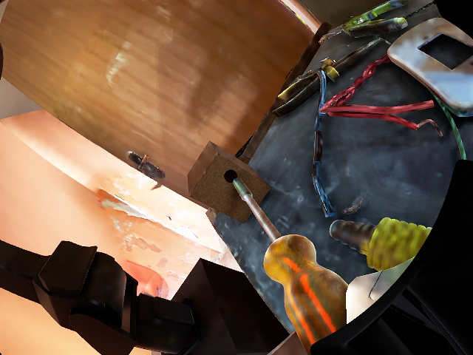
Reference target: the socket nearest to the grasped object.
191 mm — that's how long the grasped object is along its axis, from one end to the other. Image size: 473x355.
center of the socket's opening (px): [230, 176]
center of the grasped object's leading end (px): [237, 182]
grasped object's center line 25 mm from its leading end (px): [244, 193]
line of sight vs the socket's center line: 25°
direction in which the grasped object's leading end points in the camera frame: [-0.23, -0.33, 0.92]
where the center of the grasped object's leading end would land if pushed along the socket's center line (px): [237, 181]
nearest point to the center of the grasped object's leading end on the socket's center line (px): [231, 176]
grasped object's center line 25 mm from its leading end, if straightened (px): [245, 194]
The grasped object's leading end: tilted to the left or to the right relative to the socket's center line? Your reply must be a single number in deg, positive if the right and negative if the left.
1
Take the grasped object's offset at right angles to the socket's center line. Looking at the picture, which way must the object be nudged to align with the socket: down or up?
Up
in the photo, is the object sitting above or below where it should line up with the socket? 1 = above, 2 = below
2
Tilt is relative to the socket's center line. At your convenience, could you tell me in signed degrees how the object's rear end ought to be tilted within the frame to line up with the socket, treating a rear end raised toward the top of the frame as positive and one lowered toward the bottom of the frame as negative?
-2°
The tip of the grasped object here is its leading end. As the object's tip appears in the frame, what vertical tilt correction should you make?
Tip tilted up
